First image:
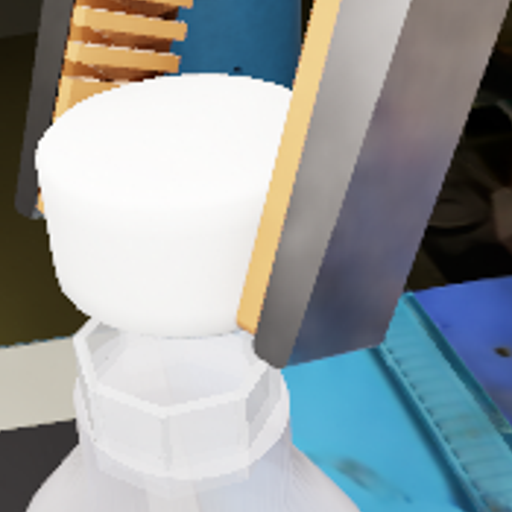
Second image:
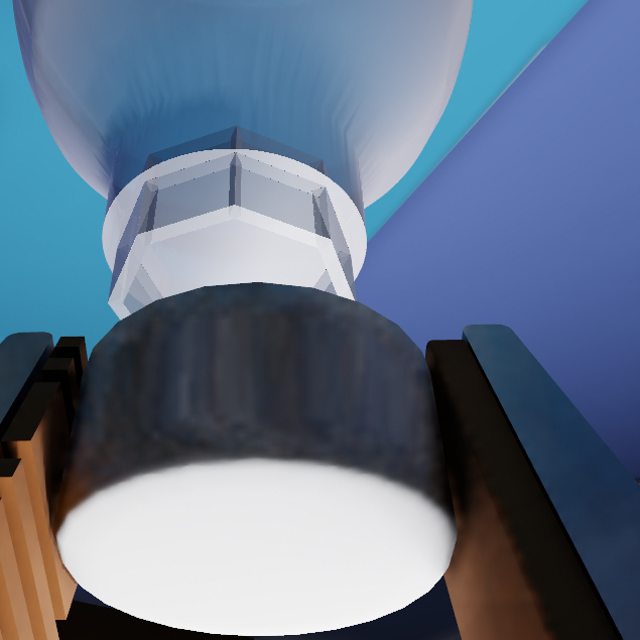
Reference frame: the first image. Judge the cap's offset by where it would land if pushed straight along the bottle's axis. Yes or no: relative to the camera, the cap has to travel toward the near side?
No
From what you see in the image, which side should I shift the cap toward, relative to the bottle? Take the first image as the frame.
The left
